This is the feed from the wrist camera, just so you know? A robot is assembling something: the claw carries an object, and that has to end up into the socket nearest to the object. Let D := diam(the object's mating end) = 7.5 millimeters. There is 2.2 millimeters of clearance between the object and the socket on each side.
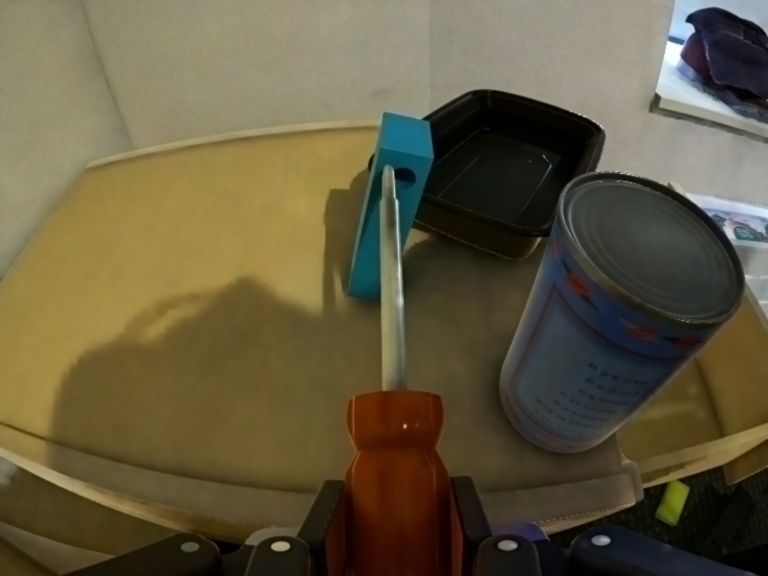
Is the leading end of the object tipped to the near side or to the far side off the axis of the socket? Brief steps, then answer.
If it were straight, the object would be seen about 31° from end-on
It's seen about 43° from end-on
Its back end leans 43 - 31 = 12° to the far side, so its leading end points to the near side
Final answer: near side
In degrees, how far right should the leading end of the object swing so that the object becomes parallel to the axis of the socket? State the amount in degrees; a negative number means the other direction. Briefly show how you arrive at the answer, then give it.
Leading end at (387, 165)
50 mm back along its center line: (391, 261)
If it were straight, that would be at (382, 241)
The difference has a component of 8.8 px right
At about 2.91 px/mm, that's 8.8 / 2.91 = 3.0 mm
Its back end leans asin(3.0 / 50) = 3° that way, so its leading end points left
Final answer: 3
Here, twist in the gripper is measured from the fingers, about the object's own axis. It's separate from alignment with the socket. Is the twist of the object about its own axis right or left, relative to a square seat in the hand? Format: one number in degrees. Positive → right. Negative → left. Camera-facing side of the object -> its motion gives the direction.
9
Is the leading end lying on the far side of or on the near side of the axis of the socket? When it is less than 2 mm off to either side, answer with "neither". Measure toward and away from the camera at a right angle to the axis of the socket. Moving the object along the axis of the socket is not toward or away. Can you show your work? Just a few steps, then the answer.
Leading end at (387, 165), socket at (402, 178)
Gap along the axis ≈ 3.8 mm
Pushed straight in, it lands at (388, 160)
Its miss has a component of 17.5 px to the near side
Scale that way ≈ 1.89 px/mm
Offset = 17.5 / 1.89 = 9.3 mm
Final answer: near side
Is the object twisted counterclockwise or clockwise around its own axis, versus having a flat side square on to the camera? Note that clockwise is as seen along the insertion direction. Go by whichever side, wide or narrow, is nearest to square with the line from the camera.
clockwise
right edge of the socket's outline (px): (416, 179)
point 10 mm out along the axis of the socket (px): (402, 191)
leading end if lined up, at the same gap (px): (402, 183)
